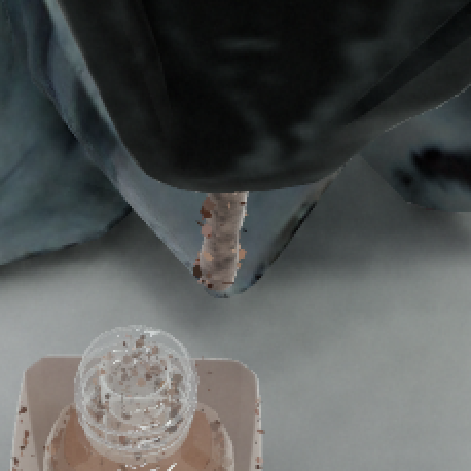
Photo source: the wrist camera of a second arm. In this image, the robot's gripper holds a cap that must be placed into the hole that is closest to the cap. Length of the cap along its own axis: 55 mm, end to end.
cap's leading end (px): (213, 278)
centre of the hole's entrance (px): (135, 367)
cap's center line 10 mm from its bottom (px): (220, 214)

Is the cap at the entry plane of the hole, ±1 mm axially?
no
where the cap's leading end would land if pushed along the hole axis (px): (209, 326)
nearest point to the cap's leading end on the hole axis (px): (134, 319)
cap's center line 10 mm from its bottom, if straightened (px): (219, 201)

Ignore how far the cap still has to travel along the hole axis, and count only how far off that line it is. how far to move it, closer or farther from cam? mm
closer, 5.2 mm

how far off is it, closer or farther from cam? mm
farther, 5.2 mm

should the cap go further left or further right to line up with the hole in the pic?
further left

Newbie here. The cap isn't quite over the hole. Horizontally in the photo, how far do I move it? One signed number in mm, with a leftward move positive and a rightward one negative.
+7.0 mm

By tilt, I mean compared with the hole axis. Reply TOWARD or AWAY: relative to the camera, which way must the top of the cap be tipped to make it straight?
AWAY
